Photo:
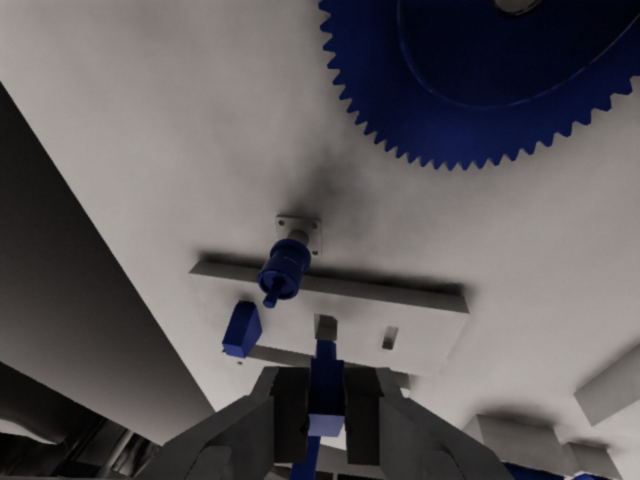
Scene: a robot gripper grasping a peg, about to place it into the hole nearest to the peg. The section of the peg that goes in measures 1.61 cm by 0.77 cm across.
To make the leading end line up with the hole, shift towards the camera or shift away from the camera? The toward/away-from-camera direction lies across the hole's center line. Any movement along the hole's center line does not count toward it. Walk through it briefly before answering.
Leading end at (324, 351), hole at (325, 328)
Gap along the axis ≈ 13.0 mm
Pushed straight in, it lands at (330, 324)
Its miss has a component of 5.8 px towards the camera
Scale that way ≈ 1.31 px/mm
Offset = 5.8 / 1.31 = 4.4 mm
=> Away
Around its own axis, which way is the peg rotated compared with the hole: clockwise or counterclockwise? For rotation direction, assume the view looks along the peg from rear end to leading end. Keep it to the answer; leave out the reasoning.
Clockwise
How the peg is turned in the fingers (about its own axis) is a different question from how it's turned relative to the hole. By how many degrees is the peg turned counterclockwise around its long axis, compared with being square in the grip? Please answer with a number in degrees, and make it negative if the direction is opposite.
-7
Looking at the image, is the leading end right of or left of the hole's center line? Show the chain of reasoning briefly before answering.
Leading end at (324, 351), hole at (325, 328)
Gap along the axis ≈ 13.0 mm
Pushed straight in, it lands at (330, 324)
Its miss has a component of 3.6 px right
Scale that way ≈ 2.21 px/mm
Offset = 3.6 / 2.21 = 1.6 mm
=> Right
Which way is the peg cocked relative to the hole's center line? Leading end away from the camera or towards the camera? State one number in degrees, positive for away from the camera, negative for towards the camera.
0
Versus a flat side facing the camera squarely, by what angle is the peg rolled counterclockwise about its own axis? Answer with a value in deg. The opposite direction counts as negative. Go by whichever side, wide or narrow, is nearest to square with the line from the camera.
-5
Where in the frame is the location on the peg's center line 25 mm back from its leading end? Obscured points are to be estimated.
(324, 425)
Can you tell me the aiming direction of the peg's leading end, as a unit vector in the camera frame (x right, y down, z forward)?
[0.02, -0.60, 0.80]
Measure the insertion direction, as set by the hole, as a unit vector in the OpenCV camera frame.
[0.20, -0.58, 0.79]
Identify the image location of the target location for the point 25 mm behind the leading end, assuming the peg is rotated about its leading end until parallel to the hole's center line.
(310, 422)
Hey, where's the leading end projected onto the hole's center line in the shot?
(319, 355)
